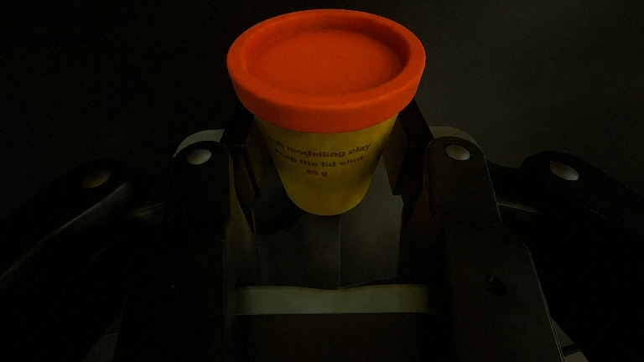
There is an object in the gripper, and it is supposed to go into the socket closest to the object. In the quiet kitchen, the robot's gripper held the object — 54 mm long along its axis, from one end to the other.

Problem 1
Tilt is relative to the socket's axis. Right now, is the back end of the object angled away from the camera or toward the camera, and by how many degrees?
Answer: Away from the camera, 9 degrees

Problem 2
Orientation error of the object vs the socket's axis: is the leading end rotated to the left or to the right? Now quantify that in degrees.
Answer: Left, 3°

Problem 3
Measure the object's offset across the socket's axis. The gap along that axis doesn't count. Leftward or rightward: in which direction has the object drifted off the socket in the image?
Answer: Rightward
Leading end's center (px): (326, 177)
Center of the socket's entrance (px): (267, 188)
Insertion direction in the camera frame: [0.03, 0.47, 0.88]
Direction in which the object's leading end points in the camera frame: [0.02, 0.60, 0.80]
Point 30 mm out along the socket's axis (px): (248, 151)
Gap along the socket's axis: 8.8 mm
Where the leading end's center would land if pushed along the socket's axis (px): (326, 186)
